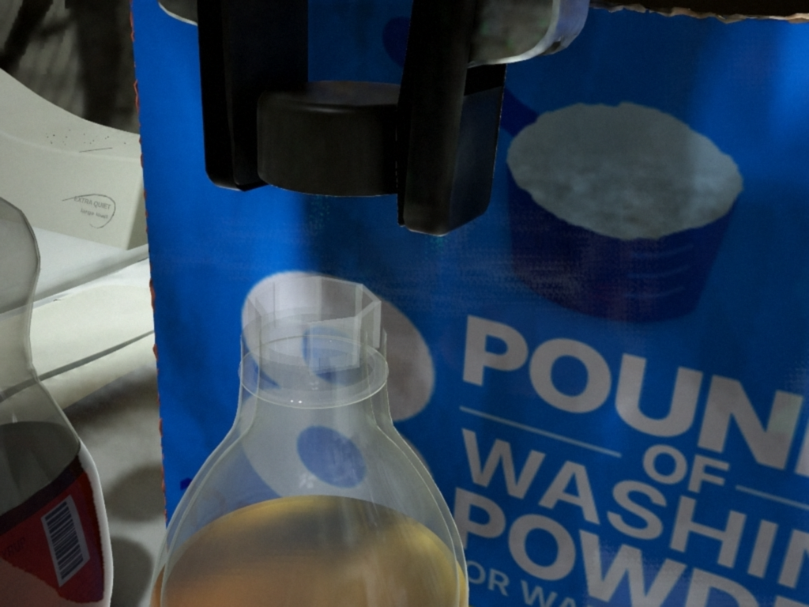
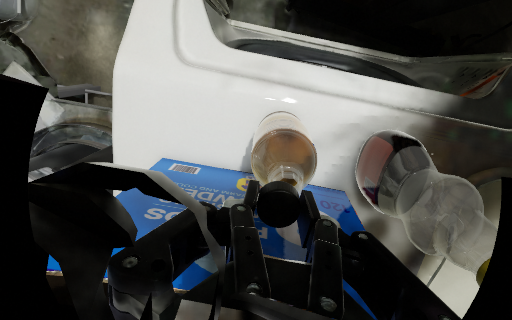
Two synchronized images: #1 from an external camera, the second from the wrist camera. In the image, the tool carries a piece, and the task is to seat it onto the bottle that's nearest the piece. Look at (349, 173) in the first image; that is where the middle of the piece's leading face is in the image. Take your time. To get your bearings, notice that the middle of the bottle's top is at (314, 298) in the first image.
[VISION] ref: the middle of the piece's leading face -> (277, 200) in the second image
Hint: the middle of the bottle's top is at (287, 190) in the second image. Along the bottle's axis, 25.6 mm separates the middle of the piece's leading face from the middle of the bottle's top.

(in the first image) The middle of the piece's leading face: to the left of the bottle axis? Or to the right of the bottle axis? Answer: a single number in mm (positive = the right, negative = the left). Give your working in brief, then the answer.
Leading end at (349, 173), bottle at (314, 298)
Gap along the axis ≈ 25.6 mm
Pushed straight on, it lands at (345, 314)
Its miss has a component of 31.0 px to the right
Scale that way ≈ 5.49 px/mm
Offset = 31.0 / 5.49 = 5.6 mm
Answer: 5.6
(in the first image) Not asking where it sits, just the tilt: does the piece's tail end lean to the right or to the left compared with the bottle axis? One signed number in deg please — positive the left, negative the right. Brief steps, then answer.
Leading end at (349, 173)
10 mm back along its center line: (349, 112)
If it were straight, that would be at (350, 113)
The difference has a component of 1.5 px to the left
At about 6.18 px/mm, that's 1.5 / 6.18 = 0.2 mm
Its tail end leans asin(0.2 / 10) = 1° that way, so its leading end points to the right
Answer: 1
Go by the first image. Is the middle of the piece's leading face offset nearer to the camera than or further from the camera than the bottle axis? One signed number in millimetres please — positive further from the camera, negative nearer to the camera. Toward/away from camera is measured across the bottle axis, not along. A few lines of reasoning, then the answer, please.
The first image: leading end at (349, 173), bottle at (314, 298)
The second image: leading end at (277, 200), bottle at (287, 190)
Let g be the gap along the axis, d the offset away from the first image's camera, and s the offset to the right in the first image
s ≈ 5.6 mm
In the first image it looks 20.9 mm out along the axis: 0.92 g + 0.38 d - 0.01 s = 20.9
In the second image it looks 6.2 mm out along the axis: 0.44 g + 0.87 d + 0.22 s = 6.2
Solving: g = 25.8 mm, d = -7.3 mm
Answer: -7.3
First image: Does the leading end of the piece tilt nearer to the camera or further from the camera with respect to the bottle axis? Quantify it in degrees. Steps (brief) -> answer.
If it were straight, the piece would be seen about 76° from end-on
It's seen about 76° from end-on
Its tail end leans 76 - 76 = 0°
Answer: 0 degrees
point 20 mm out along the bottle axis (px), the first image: (315, 193)
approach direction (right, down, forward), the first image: [-0.05, 0.92, 0.38]
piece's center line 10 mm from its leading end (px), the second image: (278, 207)
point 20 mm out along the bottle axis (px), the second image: (288, 202)
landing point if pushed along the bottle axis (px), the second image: (277, 184)
